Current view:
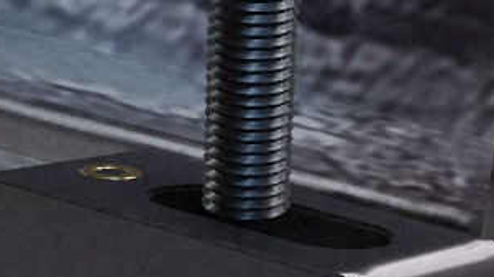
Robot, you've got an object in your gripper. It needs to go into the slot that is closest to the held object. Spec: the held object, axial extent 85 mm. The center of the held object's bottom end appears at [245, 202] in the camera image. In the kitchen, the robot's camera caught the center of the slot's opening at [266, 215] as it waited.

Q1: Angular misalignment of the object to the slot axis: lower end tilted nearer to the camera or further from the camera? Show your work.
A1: If it were straight, the object would be seen about 77° from end-on
It's seen about 68° from end-on
Its top leans 77 - 68 = 9° nearer to the camera, so its lower end points further from the camera
So: Further
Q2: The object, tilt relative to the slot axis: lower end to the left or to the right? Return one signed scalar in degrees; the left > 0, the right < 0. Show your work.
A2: Lower end at [245, 202]
30 mm back along its center line: [252, 32]
If it were straight, that would be at [256, 26]
The difference has a component of 3.6 px to the left
At about 6.12 px/mm, that's 3.6 / 6.12 = 0.6 mm
Its top leans asin(0.6 / 30) = 1° that way, so its lower end points to the right
So: -1
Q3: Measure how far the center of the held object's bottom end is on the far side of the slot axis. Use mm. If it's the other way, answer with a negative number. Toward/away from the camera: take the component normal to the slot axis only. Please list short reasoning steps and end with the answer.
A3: Lower end at [245, 202], slot at [266, 215]
Gap along the axis ≈ 2.0 mm
Pushed straight in, it lands at [245, 214]
Its miss has a component of 0.1 px nearer to the camera
Scale that way ≈ 1.4 px/mm
Offset = 0.1 / 1.4 = 0.1 mm
So: -0.1
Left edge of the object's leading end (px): [201, 200]
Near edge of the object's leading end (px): [244, 219]
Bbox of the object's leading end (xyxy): [201, 186, 290, 219]
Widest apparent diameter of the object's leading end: 89 px
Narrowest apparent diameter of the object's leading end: 34 px
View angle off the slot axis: 76 degrees
